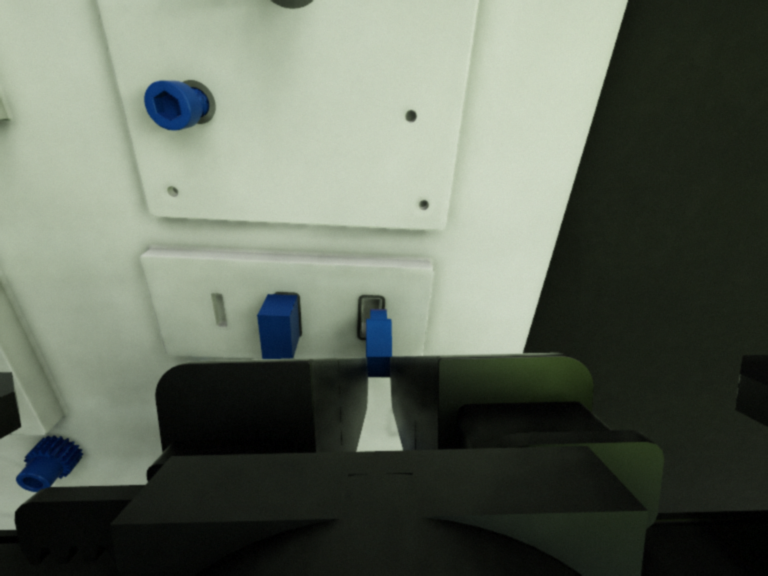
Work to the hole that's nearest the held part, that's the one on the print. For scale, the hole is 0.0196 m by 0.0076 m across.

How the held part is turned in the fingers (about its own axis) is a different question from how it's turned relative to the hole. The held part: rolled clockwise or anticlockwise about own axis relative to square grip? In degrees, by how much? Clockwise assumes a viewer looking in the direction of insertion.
clockwise, 3°

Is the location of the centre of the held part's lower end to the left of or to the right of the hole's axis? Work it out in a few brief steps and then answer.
Leading end at (377, 327), hole at (370, 318)
Gap along the axis ≈ 4.4 mm
Pushed straight in, it lands at (377, 321)
Its miss has a component of 7.1 px to the right
Scale that way ≈ 2.31 px/mm
Offset = 7.1 / 2.31 = 3.1 mm
Answer: right

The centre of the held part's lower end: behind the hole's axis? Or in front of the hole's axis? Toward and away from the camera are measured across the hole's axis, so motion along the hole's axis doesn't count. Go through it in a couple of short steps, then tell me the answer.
Leading end at (377, 327), hole at (370, 318)
Gap along the axis ≈ 4.4 mm
Pushed straight in, it lands at (377, 321)
Its miss has a component of 3.2 px away from the viewer
Scale that way ≈ 1.93 px/mm
Offset = 3.2 / 1.93 = 1.7 mm
Answer: behind
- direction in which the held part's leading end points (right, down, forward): [-0.03, -0.47, 0.88]
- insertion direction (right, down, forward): [-0.02, -0.48, 0.88]
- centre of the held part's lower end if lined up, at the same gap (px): (370, 324)
